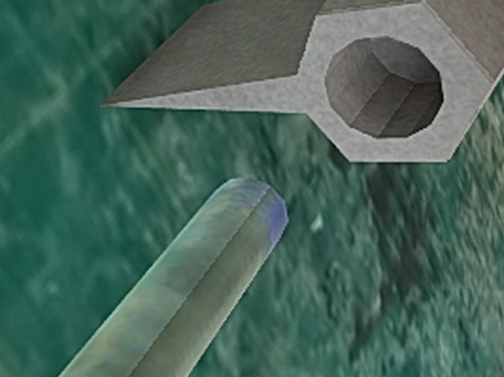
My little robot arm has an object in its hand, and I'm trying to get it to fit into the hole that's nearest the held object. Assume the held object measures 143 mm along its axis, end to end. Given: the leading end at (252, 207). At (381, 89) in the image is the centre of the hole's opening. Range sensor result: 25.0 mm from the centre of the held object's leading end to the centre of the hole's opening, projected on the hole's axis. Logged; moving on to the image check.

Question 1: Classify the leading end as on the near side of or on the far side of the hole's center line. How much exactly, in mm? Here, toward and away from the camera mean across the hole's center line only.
5 mm to the far side

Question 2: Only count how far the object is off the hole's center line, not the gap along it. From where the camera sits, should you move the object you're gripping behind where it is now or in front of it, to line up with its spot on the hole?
In front

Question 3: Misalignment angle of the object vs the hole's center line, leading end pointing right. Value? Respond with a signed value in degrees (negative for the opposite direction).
-1

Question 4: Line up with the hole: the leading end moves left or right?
Right

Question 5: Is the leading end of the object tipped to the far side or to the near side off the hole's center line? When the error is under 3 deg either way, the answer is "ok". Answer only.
Far side

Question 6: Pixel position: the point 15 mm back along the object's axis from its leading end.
(205, 270)

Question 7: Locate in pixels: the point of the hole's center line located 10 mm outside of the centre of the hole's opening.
(349, 132)

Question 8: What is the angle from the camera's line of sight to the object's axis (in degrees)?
34

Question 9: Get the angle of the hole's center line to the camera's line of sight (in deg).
37

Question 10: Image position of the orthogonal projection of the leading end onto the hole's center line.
(295, 204)

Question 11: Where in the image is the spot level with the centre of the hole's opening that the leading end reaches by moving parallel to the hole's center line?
(339, 97)
